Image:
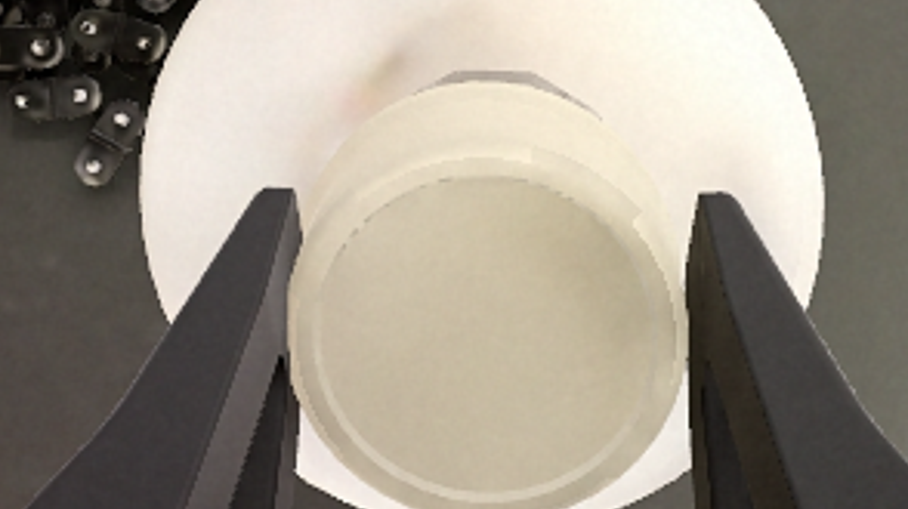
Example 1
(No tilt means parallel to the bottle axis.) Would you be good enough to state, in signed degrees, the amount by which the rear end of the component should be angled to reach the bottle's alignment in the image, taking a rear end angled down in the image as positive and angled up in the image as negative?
-11°
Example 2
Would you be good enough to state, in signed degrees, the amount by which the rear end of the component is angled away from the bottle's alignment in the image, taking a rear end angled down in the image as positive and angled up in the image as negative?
+11°
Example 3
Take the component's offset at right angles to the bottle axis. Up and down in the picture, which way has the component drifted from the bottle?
Down
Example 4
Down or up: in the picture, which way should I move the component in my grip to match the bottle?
up
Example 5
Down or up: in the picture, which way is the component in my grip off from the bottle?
down
